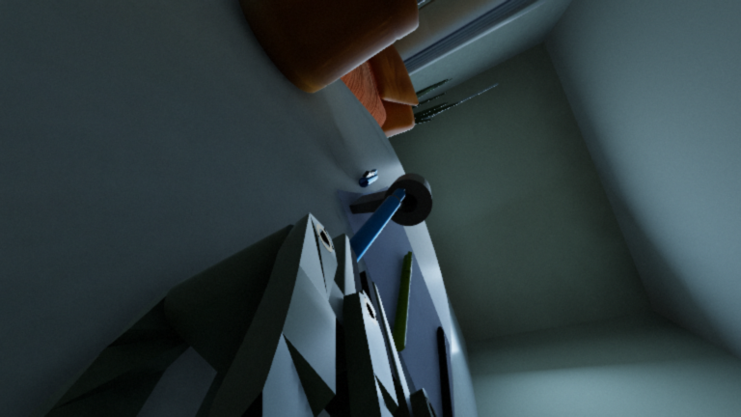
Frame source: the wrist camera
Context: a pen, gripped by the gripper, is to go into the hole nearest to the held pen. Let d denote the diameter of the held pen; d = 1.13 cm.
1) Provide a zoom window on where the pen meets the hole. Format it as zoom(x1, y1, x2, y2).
zoom(350, 140, 450, 240)
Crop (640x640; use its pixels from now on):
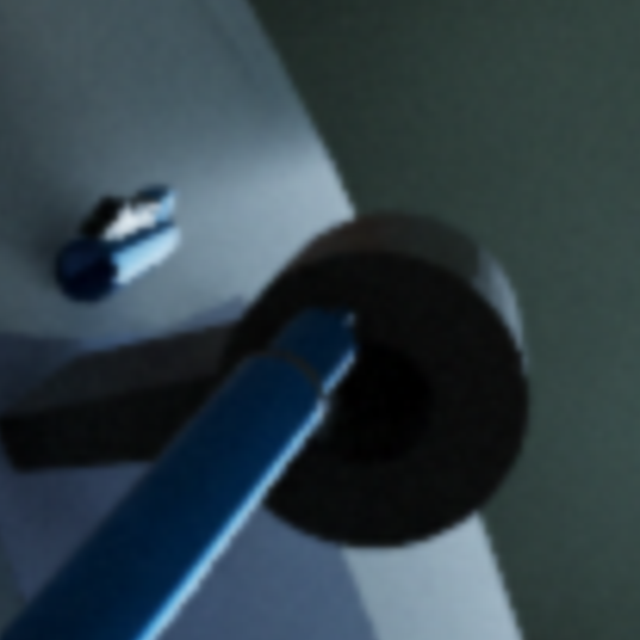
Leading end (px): (345, 312)
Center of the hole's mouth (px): (368, 404)
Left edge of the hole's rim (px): (304, 401)
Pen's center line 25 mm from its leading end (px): (273, 400)
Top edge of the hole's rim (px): (370, 342)
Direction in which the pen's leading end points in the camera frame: [0.44, -0.47, 0.76]
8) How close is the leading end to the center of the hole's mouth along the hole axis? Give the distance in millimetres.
Unclear when looking along the axis: about 0 to 19 mm. A side view would settle it.
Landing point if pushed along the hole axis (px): (347, 308)
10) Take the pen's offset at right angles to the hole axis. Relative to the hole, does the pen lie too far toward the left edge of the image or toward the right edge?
It lies too far toward the left edge.
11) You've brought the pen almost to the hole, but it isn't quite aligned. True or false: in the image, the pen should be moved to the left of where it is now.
False
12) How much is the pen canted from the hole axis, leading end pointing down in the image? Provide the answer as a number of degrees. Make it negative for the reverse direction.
-15
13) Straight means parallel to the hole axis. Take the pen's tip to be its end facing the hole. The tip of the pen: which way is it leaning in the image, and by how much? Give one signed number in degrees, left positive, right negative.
-14°
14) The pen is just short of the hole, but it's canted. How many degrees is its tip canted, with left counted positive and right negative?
-14°
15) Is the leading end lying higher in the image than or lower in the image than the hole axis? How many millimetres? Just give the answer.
12.7 mm higher
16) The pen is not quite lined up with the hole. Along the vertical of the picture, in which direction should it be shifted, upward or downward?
Downward
